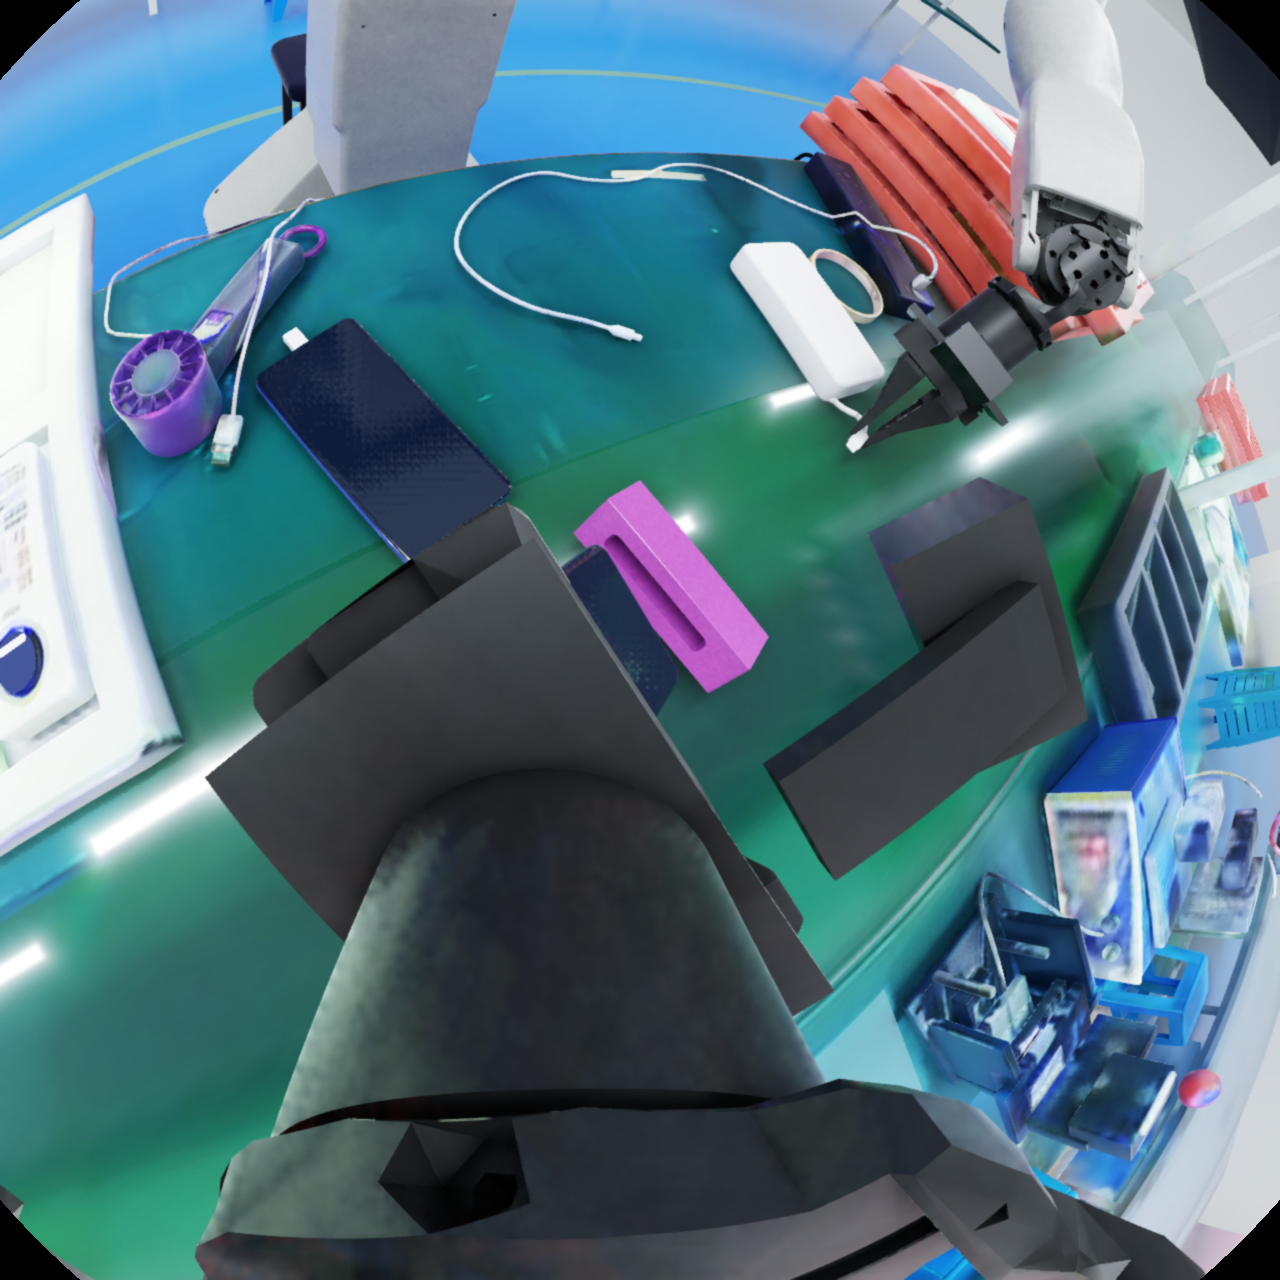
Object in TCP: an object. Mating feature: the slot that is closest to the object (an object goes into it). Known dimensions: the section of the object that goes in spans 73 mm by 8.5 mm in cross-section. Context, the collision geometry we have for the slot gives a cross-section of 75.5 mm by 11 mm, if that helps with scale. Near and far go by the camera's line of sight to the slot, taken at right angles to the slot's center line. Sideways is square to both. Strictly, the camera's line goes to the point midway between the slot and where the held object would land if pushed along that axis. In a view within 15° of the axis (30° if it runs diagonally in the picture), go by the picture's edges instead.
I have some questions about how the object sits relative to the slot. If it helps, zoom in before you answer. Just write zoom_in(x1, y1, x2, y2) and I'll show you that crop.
zoom_in(540, 470, 840, 770)
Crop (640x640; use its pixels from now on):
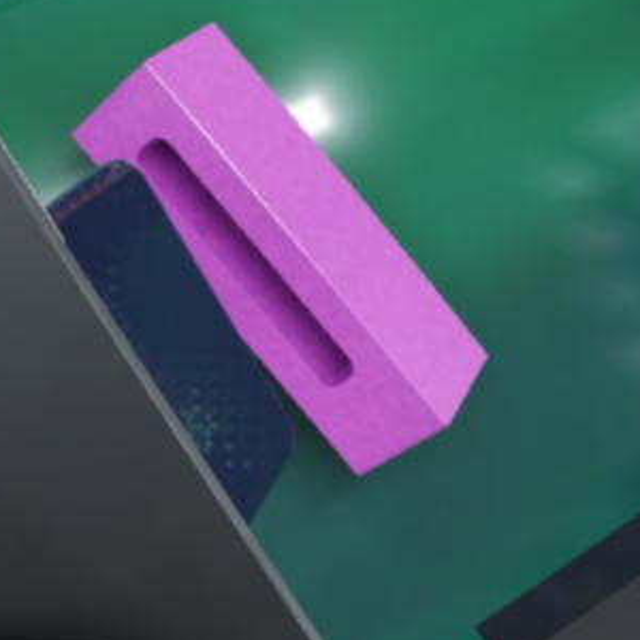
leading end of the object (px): [205, 303]
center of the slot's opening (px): [246, 263]
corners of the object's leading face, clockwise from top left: [107, 174], [137, 157], [299, 428], [268, 440]
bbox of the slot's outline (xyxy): [136, 140, 353, 385]
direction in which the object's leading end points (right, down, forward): [0.35, -0.44, 0.83]
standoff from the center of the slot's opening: 39.6 mm
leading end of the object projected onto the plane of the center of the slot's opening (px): [280, 229]
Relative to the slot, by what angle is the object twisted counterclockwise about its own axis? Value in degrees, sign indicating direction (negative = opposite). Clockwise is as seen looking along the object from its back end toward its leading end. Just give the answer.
-11.7
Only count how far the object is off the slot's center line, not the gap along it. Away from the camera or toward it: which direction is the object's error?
Toward the camera.
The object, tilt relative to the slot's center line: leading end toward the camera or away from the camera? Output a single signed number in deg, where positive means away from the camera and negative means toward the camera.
6.5
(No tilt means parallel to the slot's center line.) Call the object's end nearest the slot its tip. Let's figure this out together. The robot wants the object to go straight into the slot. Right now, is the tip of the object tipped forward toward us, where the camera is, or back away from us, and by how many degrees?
Back away from us, 6.5 degrees.
